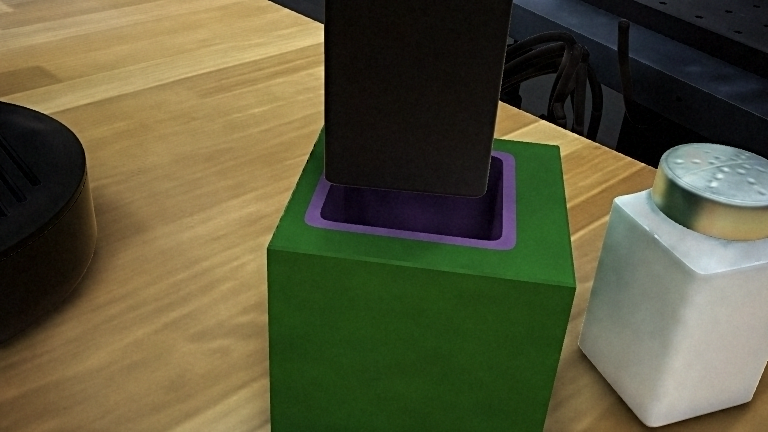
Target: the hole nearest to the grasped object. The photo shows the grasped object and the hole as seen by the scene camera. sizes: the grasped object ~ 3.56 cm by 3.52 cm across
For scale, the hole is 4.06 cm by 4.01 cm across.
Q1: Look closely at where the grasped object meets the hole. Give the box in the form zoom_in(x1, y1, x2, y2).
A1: zoom_in(210, 0, 640, 430)
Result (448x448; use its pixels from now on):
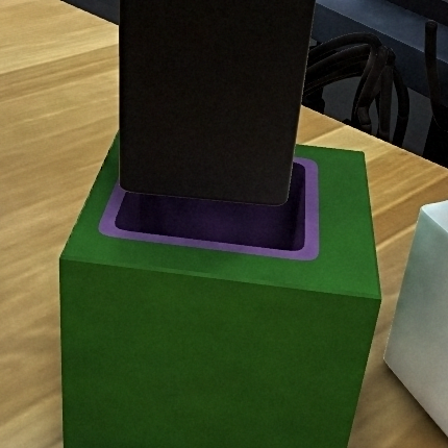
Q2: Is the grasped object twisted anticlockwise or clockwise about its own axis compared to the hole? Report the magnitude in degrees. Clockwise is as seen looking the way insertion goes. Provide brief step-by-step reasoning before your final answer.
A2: Across its lower end, its midline runs from [129, 152] to [287, 167]
Matched to the hole, that would run from [130, 151] to [287, 168]
So it's rolled about 2° anticlockwise
So: Anticlockwise, 2 degrees
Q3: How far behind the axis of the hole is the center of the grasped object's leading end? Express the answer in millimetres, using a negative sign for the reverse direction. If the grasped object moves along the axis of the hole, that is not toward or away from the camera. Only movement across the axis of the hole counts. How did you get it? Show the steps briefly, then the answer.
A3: Lower end at [208, 160], hole at [216, 193]
Gap along the axis ≈ 7.9 mm
Pushed straight in, it lands at [205, 190]
Its miss has a component of 2.0 px away from the viewer
Scale that way ≈ 2.17 px/mm
Offset = 2.0 / 2.17 = 0.9 mm
So: 0.9
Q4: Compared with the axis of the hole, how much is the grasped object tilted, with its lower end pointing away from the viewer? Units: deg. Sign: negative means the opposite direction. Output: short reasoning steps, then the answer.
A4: Lower end at [208, 160]
30 mm back along its center line: [217, 33]
If it were straight, that would be at [219, 30]
The difference has a component of 3.1 px toward the viewer
At about 1.63 px/mm, that's 3.1 / 1.63 = 1.9 mm
Its top leans asin(1.9 / 30) = 4° that way, so its lower end points away from the viewer
So: 4
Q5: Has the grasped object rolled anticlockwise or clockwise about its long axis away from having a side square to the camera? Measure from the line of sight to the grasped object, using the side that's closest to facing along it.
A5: Clockwise
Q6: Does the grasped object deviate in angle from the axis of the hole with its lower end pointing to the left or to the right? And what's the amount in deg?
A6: Right, 1 degree
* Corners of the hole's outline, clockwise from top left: [143, 145], [305, 163], [304, 252], [111, 229]
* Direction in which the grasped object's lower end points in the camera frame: [-0.04, 0.81, 0.58]
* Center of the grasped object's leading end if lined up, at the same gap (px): [219, 162]
